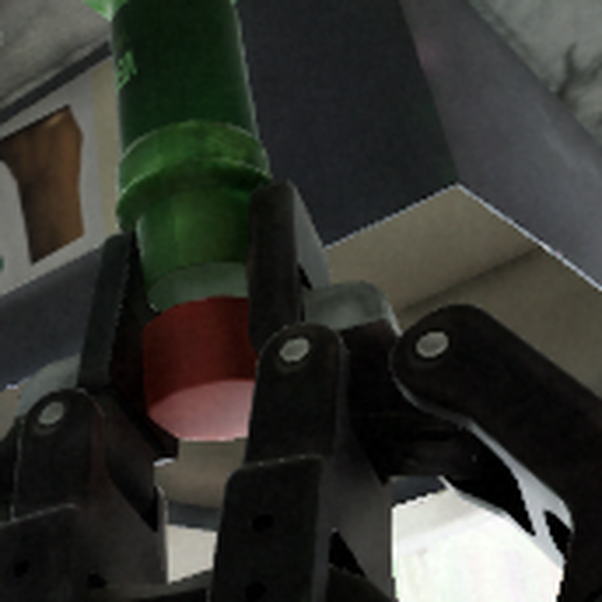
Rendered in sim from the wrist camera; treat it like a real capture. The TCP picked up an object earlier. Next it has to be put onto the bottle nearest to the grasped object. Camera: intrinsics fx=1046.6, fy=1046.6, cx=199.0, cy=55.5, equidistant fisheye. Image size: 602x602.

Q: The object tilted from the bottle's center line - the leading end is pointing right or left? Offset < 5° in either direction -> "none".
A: none

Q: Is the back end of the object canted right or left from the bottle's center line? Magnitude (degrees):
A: 0.9° left
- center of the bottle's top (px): [208, 291]
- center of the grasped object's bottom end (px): [215, 331]
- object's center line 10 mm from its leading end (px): [221, 386]
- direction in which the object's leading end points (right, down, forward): [-0.09, -0.72, 0.69]
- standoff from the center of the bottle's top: 7.0 mm
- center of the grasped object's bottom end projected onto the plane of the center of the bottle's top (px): [210, 292]
